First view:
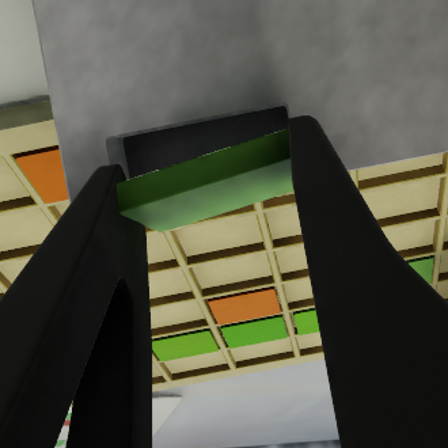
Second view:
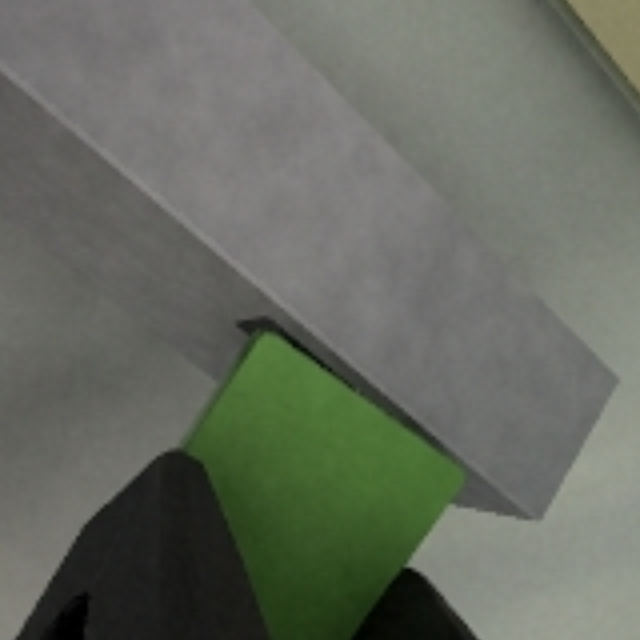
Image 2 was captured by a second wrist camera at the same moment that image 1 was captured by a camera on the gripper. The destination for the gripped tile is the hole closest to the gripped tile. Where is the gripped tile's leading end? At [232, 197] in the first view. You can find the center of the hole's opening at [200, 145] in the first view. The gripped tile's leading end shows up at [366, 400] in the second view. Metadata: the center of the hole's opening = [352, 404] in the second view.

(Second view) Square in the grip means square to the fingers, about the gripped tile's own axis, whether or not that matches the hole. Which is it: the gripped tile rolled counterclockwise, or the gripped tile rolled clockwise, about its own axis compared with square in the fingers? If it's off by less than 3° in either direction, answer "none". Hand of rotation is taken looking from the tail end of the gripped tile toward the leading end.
counterclockwise
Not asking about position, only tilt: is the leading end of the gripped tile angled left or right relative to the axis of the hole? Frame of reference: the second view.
right
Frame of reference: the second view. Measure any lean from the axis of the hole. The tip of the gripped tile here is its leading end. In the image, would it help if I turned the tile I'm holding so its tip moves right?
No
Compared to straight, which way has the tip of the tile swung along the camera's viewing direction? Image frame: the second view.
Toward the camera
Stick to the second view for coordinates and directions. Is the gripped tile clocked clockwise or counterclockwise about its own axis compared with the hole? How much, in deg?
counterclockwise, 7°
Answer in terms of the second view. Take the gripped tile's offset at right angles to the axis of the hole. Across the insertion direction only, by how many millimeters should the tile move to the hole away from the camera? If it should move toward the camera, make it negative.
+9.5 mm
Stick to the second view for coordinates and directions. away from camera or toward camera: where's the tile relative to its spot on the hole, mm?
toward camera, 9.5 mm
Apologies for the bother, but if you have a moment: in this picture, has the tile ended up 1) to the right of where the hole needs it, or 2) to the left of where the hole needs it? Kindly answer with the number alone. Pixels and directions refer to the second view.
1
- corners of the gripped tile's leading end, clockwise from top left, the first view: [153, 209], [305, 161], [313, 185], [159, 233]
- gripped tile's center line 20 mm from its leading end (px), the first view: [210, 176]
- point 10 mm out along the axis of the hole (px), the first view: [194, 146]
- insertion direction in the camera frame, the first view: [0.05, 0.03, 1.00]
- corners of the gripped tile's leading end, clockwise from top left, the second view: [256, 324], [265, 326], [472, 474], [454, 465]
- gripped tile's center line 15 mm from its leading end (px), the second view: [277, 531]
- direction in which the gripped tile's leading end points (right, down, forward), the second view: [0.56, -0.82, -0.08]
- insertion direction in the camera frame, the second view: [0.52, -0.84, 0.14]
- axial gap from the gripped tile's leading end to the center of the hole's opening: 1.9 mm
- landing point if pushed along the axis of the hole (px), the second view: [376, 384]
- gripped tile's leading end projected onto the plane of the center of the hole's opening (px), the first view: [233, 196]
